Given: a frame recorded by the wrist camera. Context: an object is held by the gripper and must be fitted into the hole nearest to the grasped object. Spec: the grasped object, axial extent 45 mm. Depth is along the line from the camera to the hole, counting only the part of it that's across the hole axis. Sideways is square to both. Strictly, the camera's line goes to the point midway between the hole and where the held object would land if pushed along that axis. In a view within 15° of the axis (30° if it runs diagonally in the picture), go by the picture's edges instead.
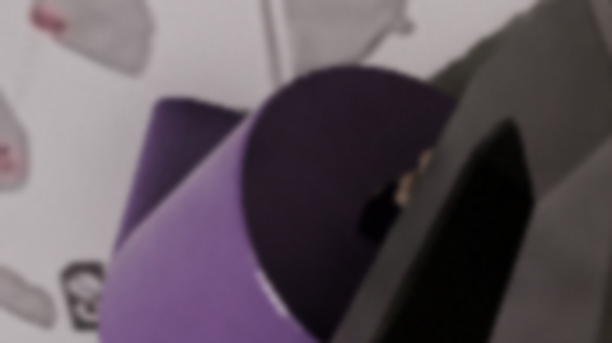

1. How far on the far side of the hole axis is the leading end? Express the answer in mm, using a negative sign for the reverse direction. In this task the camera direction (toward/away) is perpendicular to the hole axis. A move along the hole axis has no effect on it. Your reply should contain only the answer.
3.0

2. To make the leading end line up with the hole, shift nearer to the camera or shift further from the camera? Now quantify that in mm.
3.0 mm nearer
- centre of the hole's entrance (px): [399, 220]
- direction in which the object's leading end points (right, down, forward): [-0.60, 0.35, 0.73]
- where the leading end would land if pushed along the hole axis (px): [417, 203]
